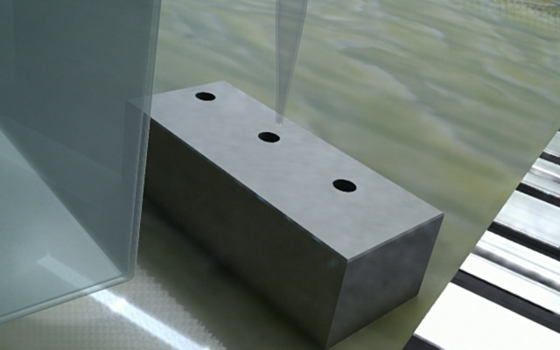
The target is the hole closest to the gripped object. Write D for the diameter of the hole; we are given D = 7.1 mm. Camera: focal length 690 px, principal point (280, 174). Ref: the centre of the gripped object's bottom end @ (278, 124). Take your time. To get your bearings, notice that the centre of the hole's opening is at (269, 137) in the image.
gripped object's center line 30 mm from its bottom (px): (288, 33)
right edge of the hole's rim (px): (280, 139)
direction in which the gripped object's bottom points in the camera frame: [-0.09, 0.81, 0.58]
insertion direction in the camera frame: [-0.16, 0.85, 0.49]
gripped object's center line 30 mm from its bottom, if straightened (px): (295, 30)
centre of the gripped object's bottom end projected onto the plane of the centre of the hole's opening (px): (274, 147)
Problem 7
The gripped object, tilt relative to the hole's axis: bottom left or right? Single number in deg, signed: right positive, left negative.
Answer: 3.4
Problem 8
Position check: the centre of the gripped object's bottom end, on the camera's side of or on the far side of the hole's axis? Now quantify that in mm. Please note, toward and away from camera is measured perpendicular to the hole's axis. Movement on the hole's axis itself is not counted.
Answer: camera's side, 6.2 mm
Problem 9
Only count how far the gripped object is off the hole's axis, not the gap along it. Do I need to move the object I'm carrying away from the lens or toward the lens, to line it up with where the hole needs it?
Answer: I need to move it away from the lens.
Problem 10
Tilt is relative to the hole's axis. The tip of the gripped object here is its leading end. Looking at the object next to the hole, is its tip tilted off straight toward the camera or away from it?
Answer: Its tip is tilted off away from the camera.
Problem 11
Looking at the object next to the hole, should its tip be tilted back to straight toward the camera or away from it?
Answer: Its tip should be tilted back toward the camera.
